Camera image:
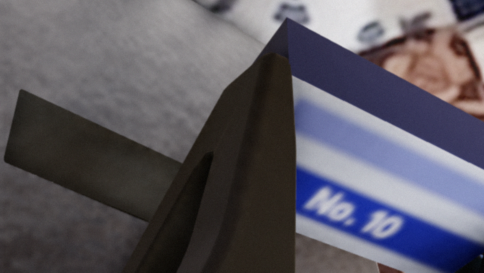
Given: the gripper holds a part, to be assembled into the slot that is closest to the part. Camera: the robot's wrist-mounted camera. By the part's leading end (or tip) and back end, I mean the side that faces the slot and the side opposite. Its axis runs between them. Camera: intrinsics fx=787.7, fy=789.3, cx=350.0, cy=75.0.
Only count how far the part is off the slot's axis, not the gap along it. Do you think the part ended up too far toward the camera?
No

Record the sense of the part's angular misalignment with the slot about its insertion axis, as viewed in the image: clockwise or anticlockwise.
clockwise

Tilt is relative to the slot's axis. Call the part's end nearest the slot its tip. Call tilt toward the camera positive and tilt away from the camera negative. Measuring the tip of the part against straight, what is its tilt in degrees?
-8°

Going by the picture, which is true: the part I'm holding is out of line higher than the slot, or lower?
lower

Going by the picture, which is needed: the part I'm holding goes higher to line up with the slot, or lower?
higher

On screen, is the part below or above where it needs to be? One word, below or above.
below
